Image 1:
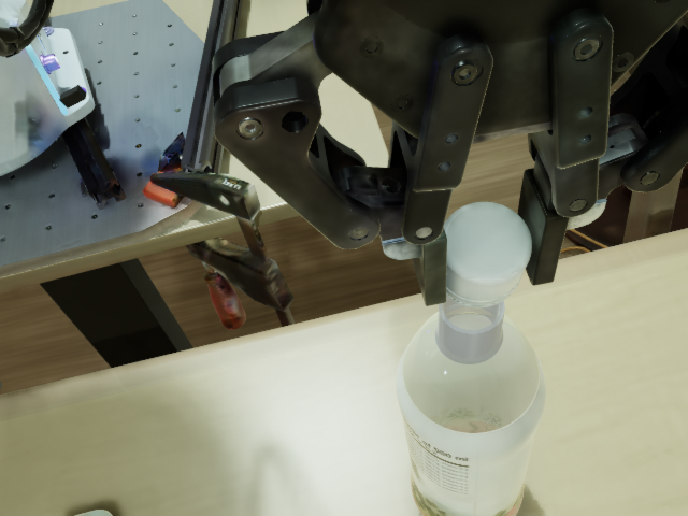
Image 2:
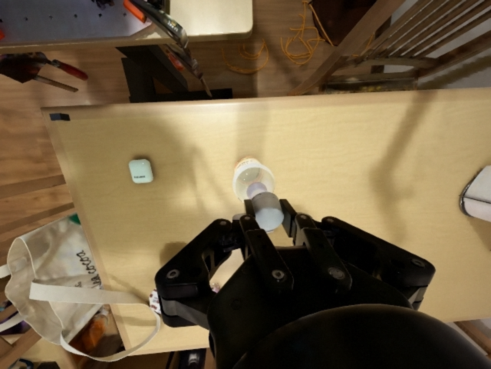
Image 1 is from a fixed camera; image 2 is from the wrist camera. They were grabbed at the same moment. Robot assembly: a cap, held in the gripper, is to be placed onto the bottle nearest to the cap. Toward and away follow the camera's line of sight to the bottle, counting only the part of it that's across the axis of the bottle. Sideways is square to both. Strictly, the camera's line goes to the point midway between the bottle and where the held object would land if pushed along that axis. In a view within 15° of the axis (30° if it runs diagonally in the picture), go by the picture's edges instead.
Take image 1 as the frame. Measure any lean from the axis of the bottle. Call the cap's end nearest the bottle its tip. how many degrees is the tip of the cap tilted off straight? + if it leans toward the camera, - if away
-15°

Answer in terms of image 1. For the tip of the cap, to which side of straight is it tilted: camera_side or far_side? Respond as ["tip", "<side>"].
["tip", "far_side"]

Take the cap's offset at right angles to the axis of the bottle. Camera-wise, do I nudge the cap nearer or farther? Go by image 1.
nearer

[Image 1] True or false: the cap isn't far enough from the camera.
False

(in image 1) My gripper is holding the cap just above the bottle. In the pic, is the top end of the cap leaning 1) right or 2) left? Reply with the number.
1

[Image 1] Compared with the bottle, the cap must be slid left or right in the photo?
Left

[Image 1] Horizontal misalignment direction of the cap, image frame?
right

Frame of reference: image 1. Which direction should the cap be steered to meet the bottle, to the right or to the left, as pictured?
It should be steered to the left.
